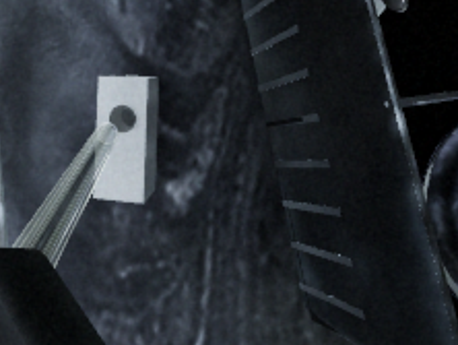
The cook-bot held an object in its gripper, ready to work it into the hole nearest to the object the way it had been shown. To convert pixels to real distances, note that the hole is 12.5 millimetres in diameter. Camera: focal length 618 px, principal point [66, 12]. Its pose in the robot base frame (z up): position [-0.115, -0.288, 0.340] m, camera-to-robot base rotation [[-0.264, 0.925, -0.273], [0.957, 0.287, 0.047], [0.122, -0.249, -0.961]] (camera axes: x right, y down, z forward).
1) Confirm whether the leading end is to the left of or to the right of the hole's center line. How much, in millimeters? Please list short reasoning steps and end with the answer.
Leading end at [107, 133], hole at [122, 118]
Gap along the axis ≈ 10.2 mm
Pushed straight in, it lands at [112, 131]
Its miss has a component of 10.3 px to the left
Scale that way ≈ 2.15 px/mm
Offset = 10.3 / 2.15 = 4.8 mm
Answer: 4.8 mm left
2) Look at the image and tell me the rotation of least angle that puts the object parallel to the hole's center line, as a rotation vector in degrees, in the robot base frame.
[7, -3, -3]
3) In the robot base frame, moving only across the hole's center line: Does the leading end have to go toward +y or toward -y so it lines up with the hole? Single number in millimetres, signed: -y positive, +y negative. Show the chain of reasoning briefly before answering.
Move to the right ≈ 4.8 mm, along [-0.20, 0.89, 0.40]
Move toward the bottom of the picture ≈ -5.6 mm, along [0.95, 0.28, -0.16]
y: 4.8 × 0.89 + -5.6 × 0.28 = 2.7 mm
Answer: -2.7
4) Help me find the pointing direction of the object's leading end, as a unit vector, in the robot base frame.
[-0.32, 0.22, -0.92]
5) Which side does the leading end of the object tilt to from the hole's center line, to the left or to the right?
left
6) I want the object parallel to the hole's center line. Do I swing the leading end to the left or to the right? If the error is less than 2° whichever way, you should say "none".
right
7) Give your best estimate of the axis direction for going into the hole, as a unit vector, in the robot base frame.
[-0.25, 0.35, -0.90]
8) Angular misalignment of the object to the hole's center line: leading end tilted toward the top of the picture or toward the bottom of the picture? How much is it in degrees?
5° up
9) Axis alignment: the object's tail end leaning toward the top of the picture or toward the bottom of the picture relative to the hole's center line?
down
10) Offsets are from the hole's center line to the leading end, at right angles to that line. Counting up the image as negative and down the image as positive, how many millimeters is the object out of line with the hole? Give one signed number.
+5.6 mm
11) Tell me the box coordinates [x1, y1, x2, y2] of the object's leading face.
[95, 121, 118, 144]
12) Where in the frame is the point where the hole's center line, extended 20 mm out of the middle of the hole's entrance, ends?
[113, 122]
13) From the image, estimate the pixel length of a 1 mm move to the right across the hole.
2.2
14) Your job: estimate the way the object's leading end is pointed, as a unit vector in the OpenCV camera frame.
[0.18, 0.00, 0.98]
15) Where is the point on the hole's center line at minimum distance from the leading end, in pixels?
[117, 120]
